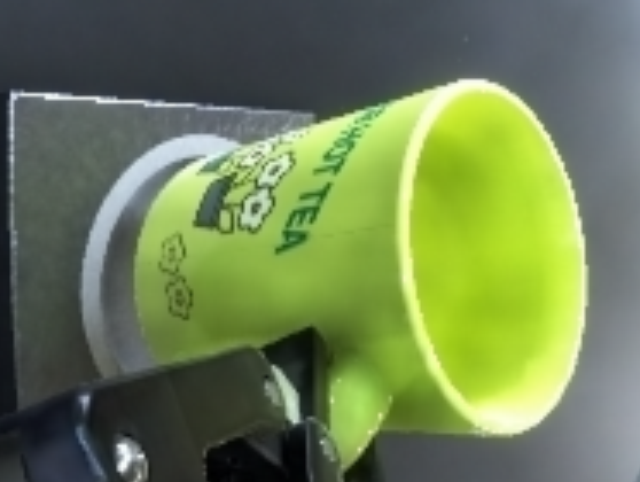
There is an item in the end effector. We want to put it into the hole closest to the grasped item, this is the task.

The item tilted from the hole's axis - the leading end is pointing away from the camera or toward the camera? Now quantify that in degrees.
away, 4.4°

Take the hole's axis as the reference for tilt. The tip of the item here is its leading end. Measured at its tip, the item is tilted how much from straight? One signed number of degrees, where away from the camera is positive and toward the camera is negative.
+4.4°

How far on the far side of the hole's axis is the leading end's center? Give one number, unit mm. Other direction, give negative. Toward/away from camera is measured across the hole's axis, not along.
-1.1

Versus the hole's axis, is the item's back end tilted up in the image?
yes

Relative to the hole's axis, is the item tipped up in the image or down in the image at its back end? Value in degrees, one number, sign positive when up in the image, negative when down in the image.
8.5
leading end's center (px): (242, 285)
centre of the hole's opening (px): (205, 283)
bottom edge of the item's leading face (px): (239, 418)
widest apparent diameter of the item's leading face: 264 px
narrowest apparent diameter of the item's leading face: 199 px
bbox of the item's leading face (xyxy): [132, 155, 332, 418]
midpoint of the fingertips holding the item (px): (306, 394)
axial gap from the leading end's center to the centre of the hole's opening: 18.1 mm
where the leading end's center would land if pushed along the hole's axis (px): (203, 280)
